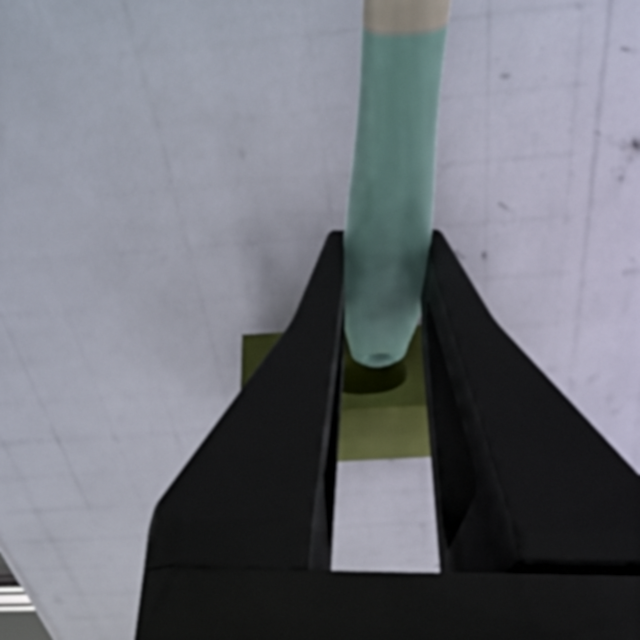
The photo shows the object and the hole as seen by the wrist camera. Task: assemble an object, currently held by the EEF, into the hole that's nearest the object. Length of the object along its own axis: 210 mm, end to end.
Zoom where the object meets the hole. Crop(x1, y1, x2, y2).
crop(250, 200, 510, 460)
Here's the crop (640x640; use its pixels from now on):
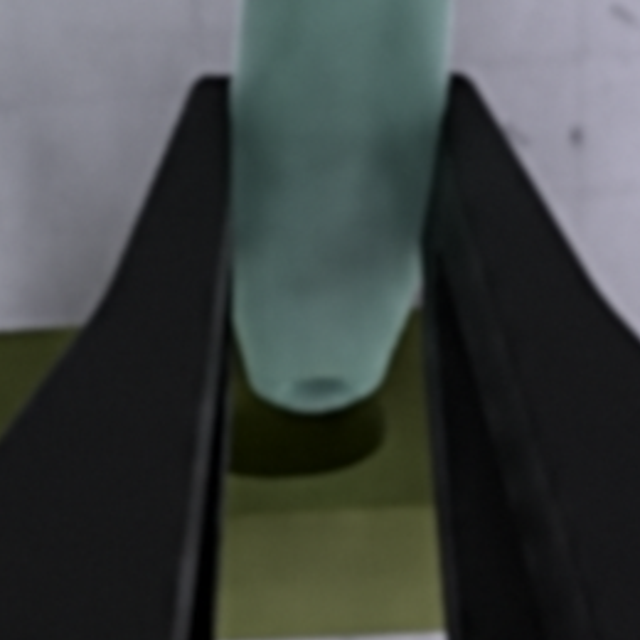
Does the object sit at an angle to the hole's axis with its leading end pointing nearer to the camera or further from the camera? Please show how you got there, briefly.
If it were straight, the object would be seen about 27° from end-on
It's seen about 25° from end-on
Its rear end leans 27 - 25 = 2° nearer to the camera, so its leading end points further from the camera
Final answer: further
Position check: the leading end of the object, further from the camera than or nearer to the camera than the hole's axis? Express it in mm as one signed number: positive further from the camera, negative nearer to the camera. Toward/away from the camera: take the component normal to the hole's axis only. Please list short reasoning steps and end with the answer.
Leading end at (313, 398), hole at (285, 428)
Gap along the axis ≈ 3.6 mm
Pushed straight in, it lands at (312, 412)
Its miss has a component of 17.4 px further from the camera
Scale that way ≈ 7.91 px/mm
Offset = 17.4 / 7.91 = 2.2 mm
Final answer: +2.2
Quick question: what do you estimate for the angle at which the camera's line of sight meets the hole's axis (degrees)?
26 degrees
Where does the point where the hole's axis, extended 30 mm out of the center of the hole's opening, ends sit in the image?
(290, 291)
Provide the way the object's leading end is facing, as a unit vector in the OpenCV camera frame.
[0.04, 0.48, 0.88]
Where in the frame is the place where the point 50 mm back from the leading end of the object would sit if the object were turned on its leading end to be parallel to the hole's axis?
(331, 128)
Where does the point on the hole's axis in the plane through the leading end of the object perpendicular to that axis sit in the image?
(285, 414)
